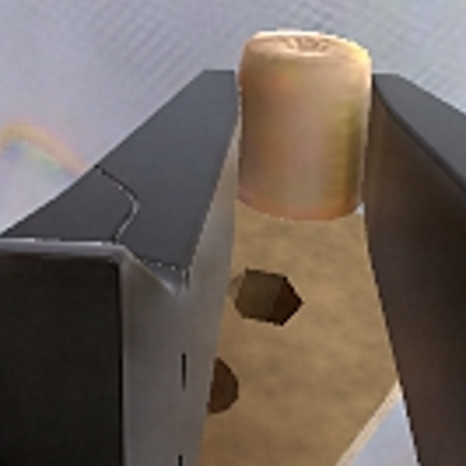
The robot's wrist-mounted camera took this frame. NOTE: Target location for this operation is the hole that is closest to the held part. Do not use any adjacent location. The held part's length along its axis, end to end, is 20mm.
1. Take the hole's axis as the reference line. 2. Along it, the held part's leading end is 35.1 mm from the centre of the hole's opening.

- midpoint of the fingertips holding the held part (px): (294, 114)
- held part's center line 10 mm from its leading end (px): (300, 122)
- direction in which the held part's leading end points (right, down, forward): [-0.01, 0.93, 0.36]
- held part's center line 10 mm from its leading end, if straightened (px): (316, 131)
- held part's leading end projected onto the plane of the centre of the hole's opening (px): (230, 375)
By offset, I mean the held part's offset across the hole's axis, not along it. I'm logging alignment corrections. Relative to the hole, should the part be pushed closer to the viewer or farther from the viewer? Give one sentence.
It should be pushed closer to the viewer.
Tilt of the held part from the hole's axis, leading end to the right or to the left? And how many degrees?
right, 12 degrees
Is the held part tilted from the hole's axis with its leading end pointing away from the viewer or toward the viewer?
toward
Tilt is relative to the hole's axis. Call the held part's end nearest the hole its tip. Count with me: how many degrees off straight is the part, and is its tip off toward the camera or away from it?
7 degrees, toward the camera.
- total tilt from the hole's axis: 14 degrees
